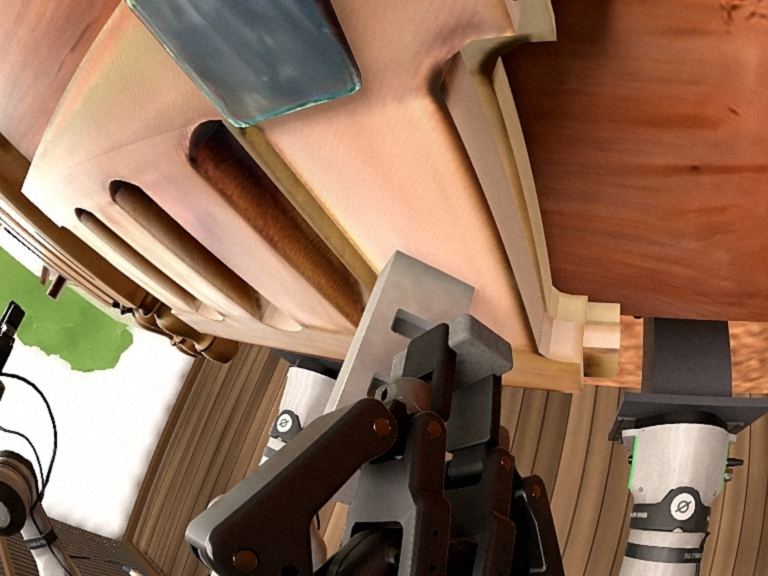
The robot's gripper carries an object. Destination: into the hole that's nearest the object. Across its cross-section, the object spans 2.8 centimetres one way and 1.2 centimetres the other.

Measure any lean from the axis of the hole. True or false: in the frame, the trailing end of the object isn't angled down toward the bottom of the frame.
True
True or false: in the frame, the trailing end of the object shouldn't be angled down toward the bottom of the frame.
False
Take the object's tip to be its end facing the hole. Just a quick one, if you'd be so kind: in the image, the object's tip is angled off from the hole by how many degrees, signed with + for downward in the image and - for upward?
+4.7°
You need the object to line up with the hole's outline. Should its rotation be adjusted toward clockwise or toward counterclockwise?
It should be adjusted toward clockwise.
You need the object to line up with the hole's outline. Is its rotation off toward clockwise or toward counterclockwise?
It's off toward counterclockwise.
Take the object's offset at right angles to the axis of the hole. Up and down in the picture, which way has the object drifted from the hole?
Up
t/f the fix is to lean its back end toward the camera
true
